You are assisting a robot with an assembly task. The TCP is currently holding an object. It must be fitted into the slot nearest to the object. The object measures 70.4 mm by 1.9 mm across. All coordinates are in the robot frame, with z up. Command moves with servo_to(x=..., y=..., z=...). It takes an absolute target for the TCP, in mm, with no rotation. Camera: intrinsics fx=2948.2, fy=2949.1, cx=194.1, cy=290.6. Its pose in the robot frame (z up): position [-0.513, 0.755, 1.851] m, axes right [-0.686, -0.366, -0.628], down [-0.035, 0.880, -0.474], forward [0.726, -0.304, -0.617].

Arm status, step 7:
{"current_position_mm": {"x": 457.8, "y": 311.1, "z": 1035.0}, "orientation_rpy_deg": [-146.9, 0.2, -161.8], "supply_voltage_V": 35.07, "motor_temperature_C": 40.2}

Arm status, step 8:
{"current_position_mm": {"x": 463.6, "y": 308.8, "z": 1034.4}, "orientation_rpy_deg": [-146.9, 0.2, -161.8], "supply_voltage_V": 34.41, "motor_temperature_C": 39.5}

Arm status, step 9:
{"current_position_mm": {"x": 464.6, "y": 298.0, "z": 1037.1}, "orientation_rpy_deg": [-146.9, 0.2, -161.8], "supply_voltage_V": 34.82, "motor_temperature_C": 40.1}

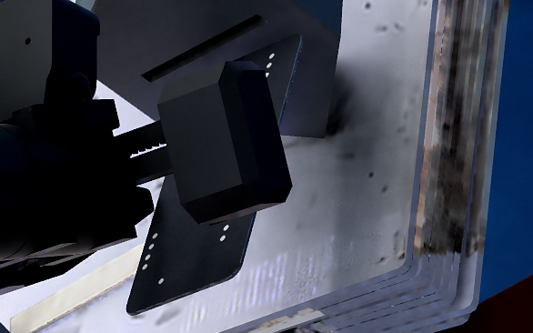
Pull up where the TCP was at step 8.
{"x": 463.6, "y": 308.8, "z": 1034.4}

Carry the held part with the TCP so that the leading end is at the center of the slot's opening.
servo_to(x=487.1, y=299.9, z=1046.4)
